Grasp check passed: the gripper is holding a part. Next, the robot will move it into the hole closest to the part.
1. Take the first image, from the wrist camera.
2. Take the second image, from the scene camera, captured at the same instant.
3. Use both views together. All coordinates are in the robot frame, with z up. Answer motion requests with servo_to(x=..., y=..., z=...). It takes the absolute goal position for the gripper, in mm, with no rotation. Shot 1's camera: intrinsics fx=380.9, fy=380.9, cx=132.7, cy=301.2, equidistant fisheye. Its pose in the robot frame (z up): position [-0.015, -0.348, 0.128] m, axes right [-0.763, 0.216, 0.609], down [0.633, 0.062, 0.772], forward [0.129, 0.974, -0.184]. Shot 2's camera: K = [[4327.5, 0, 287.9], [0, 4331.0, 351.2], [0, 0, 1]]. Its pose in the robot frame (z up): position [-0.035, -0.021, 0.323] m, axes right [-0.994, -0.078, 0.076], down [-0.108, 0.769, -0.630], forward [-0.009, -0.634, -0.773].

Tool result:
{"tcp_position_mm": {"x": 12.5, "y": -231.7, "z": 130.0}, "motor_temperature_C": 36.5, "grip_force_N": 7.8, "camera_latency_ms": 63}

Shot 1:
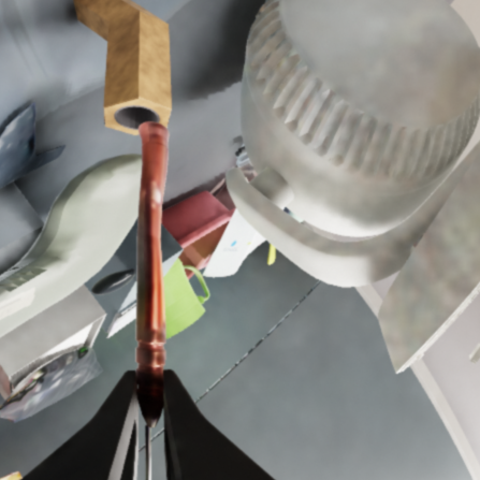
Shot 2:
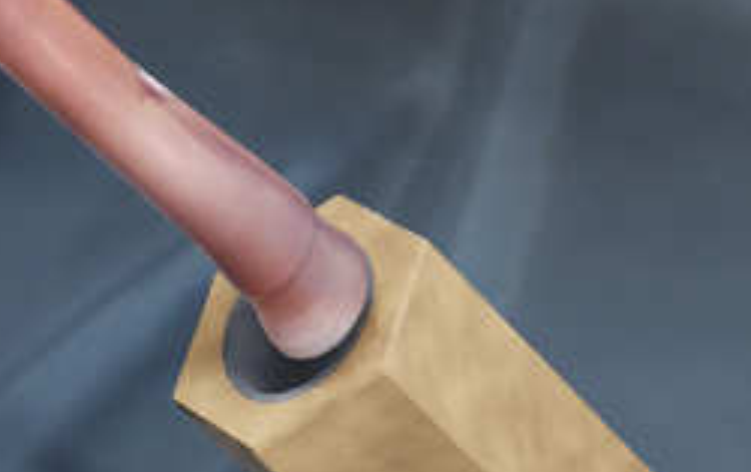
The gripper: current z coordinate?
130.0 mm

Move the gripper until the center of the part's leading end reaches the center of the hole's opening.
servo_to(x=14.8, y=-234.5, z=124.8)

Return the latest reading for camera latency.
63 ms
